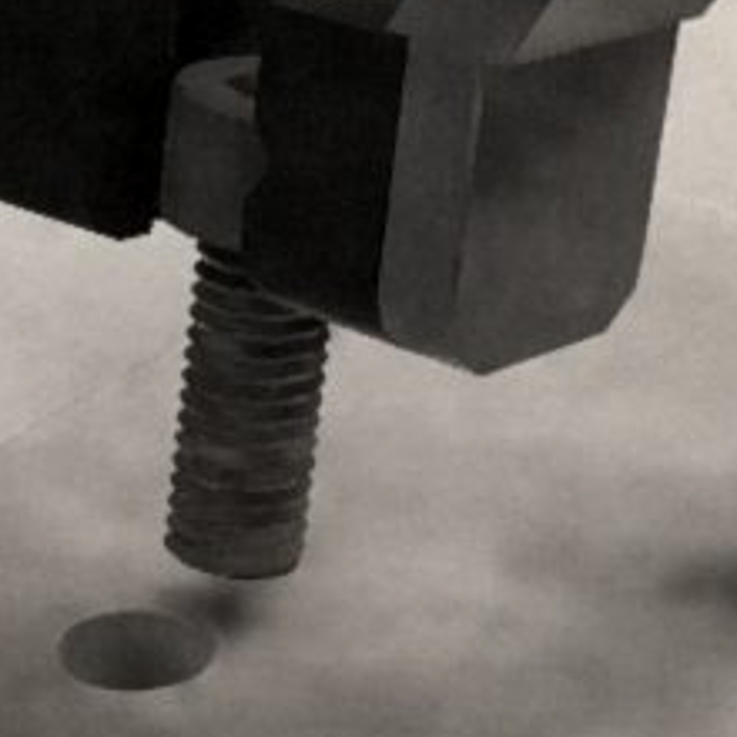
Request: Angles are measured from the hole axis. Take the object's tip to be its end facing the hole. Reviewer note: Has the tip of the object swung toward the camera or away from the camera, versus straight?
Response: The tip has swung 8° toward the camera.
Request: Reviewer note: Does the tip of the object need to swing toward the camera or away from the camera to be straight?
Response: The tip needs to swing 8° away from the camera.
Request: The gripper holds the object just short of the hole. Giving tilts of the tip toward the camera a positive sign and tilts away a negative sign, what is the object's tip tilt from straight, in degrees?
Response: +8°
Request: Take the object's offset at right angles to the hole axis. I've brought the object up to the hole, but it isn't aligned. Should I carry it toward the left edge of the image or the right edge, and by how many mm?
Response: The left edge, 5.7 mm
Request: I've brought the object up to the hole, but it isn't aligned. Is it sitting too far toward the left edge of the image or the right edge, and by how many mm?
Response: The right edge, 5.7 mm
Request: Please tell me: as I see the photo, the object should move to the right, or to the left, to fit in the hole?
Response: To the left
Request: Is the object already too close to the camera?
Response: No
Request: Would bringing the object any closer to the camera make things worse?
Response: No
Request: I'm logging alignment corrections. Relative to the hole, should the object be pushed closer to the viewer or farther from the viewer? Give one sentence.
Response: It should be pushed closer to the viewer.
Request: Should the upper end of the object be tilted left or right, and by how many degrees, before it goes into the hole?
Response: Left, 6 degrees
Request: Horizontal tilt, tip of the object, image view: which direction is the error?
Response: Left
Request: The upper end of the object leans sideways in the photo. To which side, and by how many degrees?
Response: Right, 6°
